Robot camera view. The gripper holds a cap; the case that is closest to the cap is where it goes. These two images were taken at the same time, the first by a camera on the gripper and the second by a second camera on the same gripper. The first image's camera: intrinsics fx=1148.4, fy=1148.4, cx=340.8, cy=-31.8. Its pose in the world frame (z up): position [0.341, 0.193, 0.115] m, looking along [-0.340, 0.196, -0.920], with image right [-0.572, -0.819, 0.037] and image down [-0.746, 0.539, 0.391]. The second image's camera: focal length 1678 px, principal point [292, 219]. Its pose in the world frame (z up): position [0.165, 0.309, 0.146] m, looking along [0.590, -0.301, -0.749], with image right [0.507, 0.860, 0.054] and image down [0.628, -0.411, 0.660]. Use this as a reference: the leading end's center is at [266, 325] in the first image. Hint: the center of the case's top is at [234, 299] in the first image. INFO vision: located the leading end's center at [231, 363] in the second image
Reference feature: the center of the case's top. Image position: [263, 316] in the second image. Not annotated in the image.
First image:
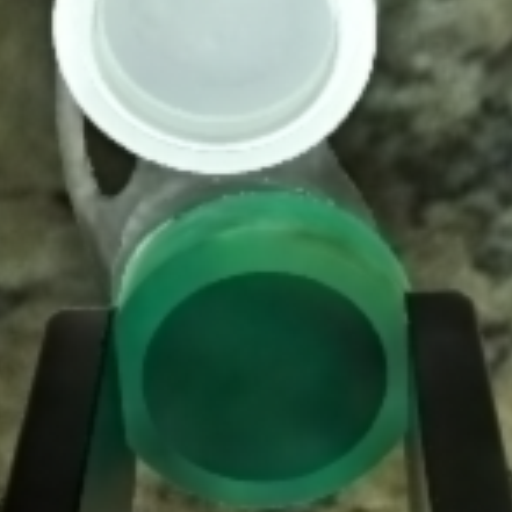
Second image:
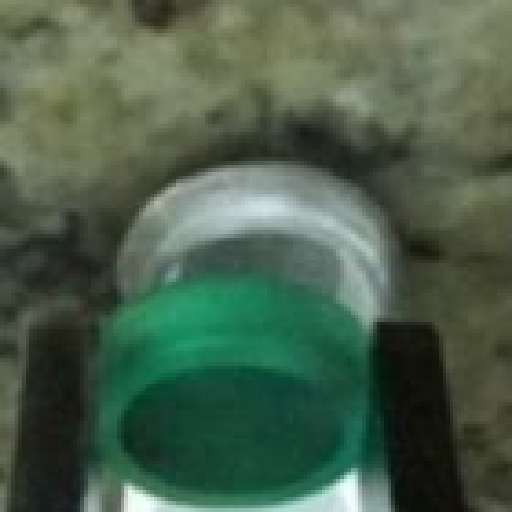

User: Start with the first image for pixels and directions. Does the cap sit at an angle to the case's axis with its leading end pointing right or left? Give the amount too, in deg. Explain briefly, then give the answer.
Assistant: Leading end at [266, 325]
10 mm back along its center line: [265, 386]
If it were straight, that would be at [263, 396]
The difference has a component of 1.0 px right
At about 10.53 px/mm, that's 1.0 / 10.53 = 0.1 mm
Its back end leans asin(0.1 / 10) = 1° that way, so its leading end points left
Answer: 1° left

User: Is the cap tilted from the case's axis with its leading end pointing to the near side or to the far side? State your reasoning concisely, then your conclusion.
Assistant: If it were straight, the cap would be seen about 40° from end-on
It's seen about 34° from end-on
Its back end leans 40 - 34 = 6° to the near side, so its leading end points to the far side
Answer: Far side

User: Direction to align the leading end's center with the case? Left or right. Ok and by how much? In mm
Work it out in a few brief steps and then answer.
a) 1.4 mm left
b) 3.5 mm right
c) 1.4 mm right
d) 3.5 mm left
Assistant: Leading end at [266, 325], case at [234, 299]
Gap along the axis ≈ 5.9 mm
Pushed straight on, it lands at [267, 288]
Its miss has a component of 32.0 px right
Scale that way ≈ 9.27 px/mm
Offset = 32.0 / 9.27 = 3.5 mm
Answer: d

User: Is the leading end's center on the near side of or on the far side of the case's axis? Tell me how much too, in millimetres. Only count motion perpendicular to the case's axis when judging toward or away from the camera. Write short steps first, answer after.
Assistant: The first image: leading end at [266, 325], case at [234, 299]
The second image: leading end at [231, 363], case at [263, 316]
Let g be the gap along the axis, d the offset away from the first image's camera, and s the offset to the right in the first image
s ≈ 3.5 mm
In the first image it looks 2.3 mm out along the axis: 0.63 g + 0.78 d - 0.02 s = 2.3
In the second image it looks 4.9 mm out along the axis: 0.7 g - 0.7 d - 0.13 s = 4.9
Solving: g = 5.9 mm, d = -1.7 mm
Answer: 1.7 mm to the near side
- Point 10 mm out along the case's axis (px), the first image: [229, 365]
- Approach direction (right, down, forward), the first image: [-0.04, -0.39, 0.92]
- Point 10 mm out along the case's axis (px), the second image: [267, 383]
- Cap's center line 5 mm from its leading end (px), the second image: [231, 401]
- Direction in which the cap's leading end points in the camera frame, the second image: [-0.03, -0.74, 0.67]
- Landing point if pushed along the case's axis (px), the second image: [230, 324]

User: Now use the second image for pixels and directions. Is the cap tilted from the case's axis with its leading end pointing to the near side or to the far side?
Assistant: Near side

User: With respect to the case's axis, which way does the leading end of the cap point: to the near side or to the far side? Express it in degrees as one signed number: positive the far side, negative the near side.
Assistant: -6

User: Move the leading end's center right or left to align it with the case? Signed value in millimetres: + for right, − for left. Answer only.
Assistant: +3.7

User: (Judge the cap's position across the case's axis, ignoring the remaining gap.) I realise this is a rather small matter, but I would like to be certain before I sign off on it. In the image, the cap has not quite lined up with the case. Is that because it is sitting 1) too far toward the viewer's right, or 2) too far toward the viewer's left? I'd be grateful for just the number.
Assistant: 2
